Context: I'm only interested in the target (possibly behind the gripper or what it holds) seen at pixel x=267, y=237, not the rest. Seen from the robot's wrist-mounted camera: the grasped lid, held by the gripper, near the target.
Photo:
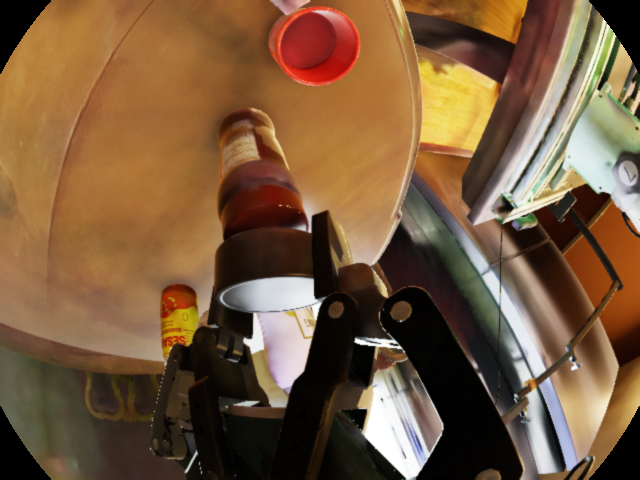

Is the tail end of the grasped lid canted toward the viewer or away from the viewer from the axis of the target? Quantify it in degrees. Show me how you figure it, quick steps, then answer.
If it were straight, the grasped lid would be seen about 56° from end-on
It's seen about 64° from end-on
Its tail end leans 64 - 56 = 8° away from the viewer, so its leading end points toward the viewer
=> away, 8 deg
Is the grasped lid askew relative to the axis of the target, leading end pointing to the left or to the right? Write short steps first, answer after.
Leading end at (272, 257)
10 mm back along its center line: (274, 278)
If it were straight, that would be at (277, 276)
The difference has a component of 3.9 px to the left
At about 2.39 px/mm, that's 3.9 / 2.39 = 1.6 mm
Its tail end leans asin(1.6 / 10) = 9° that way, so its leading end points to the right
=> right
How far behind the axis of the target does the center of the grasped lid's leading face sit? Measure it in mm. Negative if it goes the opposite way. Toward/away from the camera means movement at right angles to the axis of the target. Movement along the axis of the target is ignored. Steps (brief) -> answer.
Leading end at (272, 257), target at (267, 237)
Gap along the axis ≈ 12.0 mm
Pushed straight on, it lands at (267, 236)
Its miss has a component of 0.6 px toward the viewer
Scale that way ≈ 1.35 px/mm
Offset = 0.6 / 1.35 = 0.4 mm
=> -0.4
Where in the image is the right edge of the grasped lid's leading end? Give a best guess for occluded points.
(329, 251)
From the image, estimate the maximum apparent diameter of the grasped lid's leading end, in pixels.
115 px
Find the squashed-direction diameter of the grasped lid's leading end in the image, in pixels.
52 px
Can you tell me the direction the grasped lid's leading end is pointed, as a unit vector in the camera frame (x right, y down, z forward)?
[-0.15, -0.86, 0.48]
